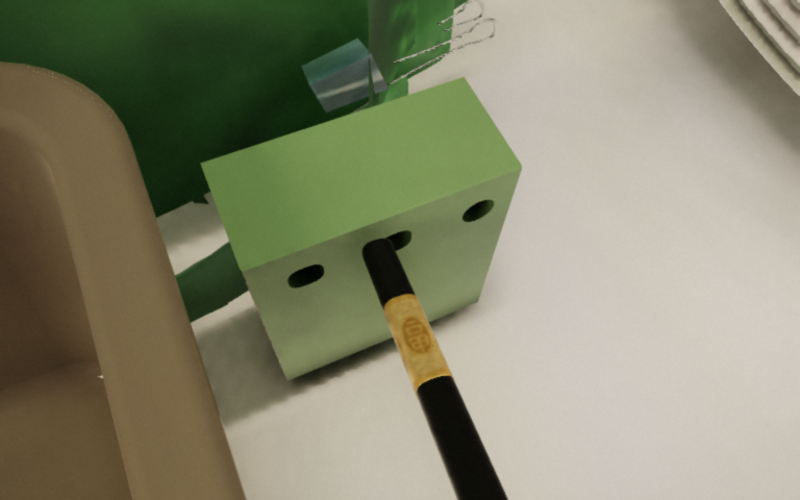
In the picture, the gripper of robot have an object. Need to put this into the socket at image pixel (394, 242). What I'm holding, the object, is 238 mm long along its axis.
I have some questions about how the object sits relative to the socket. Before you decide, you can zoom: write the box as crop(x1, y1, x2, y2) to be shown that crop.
crop(310, 200, 480, 370)
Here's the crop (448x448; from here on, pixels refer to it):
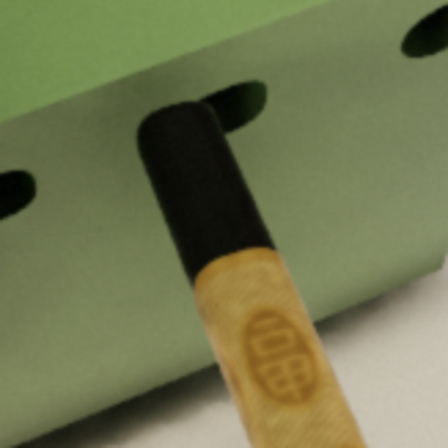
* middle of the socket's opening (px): (223, 112)
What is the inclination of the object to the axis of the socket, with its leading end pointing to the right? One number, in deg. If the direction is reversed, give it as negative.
+1.9
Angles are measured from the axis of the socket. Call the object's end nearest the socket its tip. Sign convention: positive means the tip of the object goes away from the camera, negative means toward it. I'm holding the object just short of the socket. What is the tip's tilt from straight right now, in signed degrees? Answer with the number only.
19.2
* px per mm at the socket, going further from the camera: 5.0
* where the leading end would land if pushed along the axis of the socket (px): (154, 88)
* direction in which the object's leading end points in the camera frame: [-0.30, -0.65, 0.70]
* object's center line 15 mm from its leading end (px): (230, 260)
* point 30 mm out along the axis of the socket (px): (377, 417)
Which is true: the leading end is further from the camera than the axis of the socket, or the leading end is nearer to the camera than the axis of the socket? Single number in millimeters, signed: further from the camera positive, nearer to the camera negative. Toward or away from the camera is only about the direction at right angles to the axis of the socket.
-9.8
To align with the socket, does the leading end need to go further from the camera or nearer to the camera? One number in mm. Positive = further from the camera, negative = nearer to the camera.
+9.8
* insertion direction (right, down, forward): [-0.41, -0.81, 0.42]
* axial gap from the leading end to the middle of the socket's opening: 4.1 mm
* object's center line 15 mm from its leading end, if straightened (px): (252, 287)
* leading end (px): (174, 129)
